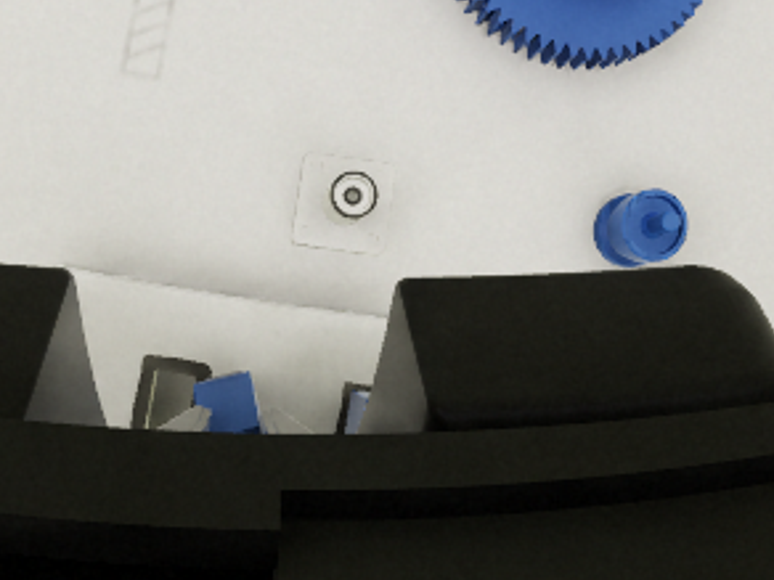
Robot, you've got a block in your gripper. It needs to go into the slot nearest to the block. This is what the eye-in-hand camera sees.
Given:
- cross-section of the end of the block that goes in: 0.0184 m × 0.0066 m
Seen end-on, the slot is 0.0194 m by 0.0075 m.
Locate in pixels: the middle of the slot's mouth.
x=166, y=425
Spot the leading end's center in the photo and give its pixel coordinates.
x=236, y=423
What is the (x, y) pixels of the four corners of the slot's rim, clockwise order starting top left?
x=154, y=368, x=196, y=375, x=178, y=480, x=136, y=473
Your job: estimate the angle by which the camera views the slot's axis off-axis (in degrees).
7°
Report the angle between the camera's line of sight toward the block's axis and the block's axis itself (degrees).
13°
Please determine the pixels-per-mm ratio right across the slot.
5.7
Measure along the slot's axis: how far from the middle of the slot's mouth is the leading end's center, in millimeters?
Can't tell exactly from nearly end-on: about 0 to 14 mm. A side view would help.
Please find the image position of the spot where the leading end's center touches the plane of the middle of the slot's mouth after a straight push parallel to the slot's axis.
x=236, y=422
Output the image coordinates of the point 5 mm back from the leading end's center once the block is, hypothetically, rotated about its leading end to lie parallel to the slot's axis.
x=236, y=426
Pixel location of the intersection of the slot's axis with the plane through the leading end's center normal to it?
x=166, y=425
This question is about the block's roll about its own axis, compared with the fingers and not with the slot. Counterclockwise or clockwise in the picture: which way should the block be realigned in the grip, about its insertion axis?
clockwise
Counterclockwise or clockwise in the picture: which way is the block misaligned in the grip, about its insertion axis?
counterclockwise
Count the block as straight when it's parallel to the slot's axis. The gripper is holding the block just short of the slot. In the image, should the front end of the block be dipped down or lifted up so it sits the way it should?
down
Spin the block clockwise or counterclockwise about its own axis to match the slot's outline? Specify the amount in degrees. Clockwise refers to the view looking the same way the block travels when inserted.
Clockwise, 23°
